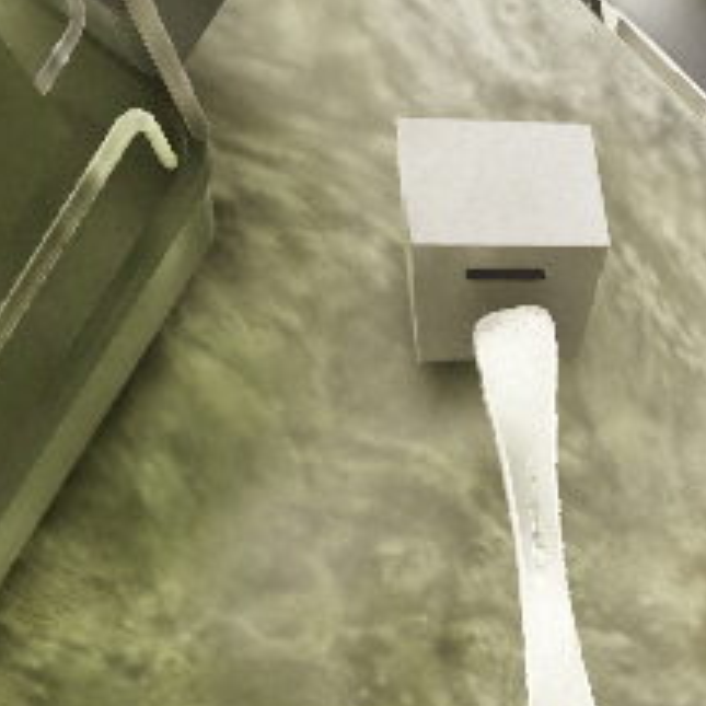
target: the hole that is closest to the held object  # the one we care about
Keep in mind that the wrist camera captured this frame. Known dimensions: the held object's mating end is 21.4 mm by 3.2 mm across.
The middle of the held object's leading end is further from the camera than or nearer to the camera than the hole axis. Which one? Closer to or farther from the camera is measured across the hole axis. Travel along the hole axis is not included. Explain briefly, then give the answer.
Leading end at [510, 311], hole at [506, 274]
Gap along the axis ≈ 13.5 mm
Pushed straight in, it lands at [504, 267]
Its miss has a component of 7.3 px nearer to the camera
Scale that way ≈ 2.83 px/mm
Offset = 7.3 / 2.83 = 2.6 mm
So: nearer

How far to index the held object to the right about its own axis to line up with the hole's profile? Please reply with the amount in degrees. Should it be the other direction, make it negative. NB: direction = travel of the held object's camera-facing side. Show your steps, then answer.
Across its leading end, its midline runs from [482, 317] to [539, 306]
Matched to the hole, that would run from [482, 310] to [539, 313]
So it's rolled about 14° to the left
So: 14

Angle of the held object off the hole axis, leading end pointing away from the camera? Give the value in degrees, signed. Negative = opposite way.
20

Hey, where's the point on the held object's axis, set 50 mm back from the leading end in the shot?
[527, 438]

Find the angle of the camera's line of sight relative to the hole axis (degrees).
49°

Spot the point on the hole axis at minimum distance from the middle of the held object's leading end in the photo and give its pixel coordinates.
[512, 318]
